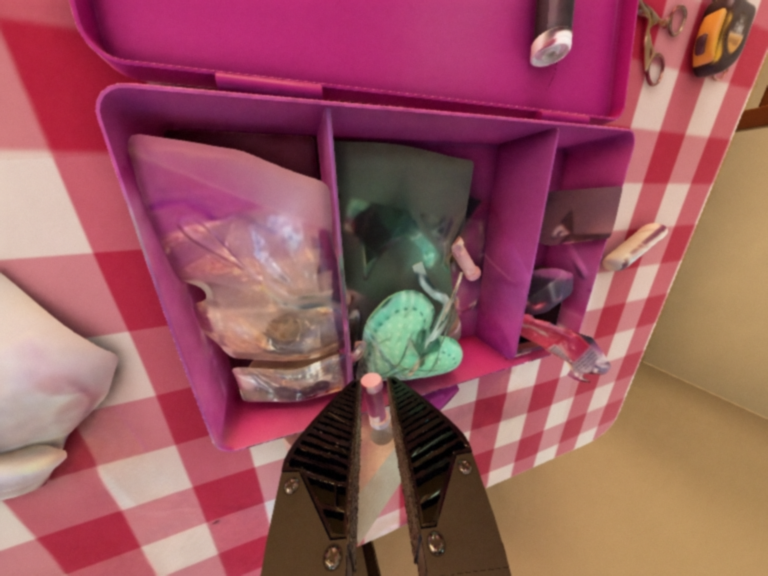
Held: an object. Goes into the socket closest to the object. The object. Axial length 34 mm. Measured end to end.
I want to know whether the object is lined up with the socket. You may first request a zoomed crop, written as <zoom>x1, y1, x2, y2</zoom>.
<zoom>320, 340, 460, 480</zoom>
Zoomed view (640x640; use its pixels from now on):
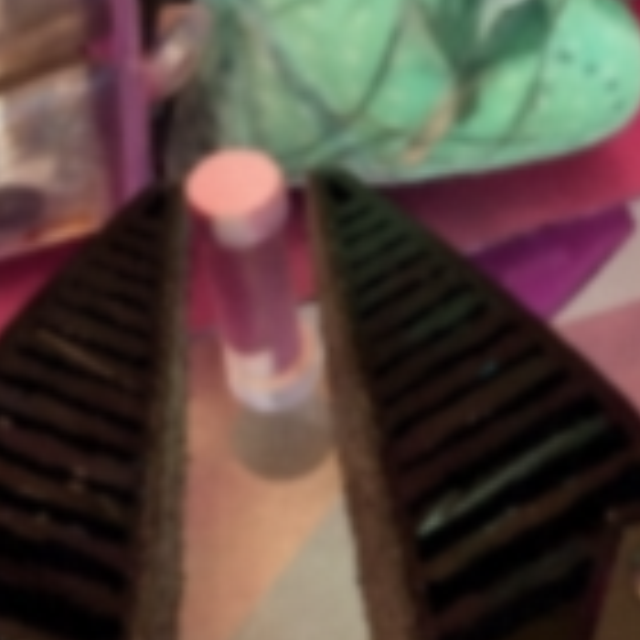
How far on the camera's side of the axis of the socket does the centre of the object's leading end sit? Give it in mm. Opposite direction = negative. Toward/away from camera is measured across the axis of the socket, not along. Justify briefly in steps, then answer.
Leading end at (274, 374), socket at (284, 430)
Gap along the axis ≈ 16.4 mm
Pushed straight in, it lands at (288, 458)
Its miss has a component of 28.2 px towards the camera
Scale that way ≈ 6.54 px/mm
Offset = 28.2 / 6.54 = 4.3 mm
Final answer: 4.3
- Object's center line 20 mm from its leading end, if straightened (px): (256, 262)
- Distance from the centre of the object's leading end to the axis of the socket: 4.3 mm
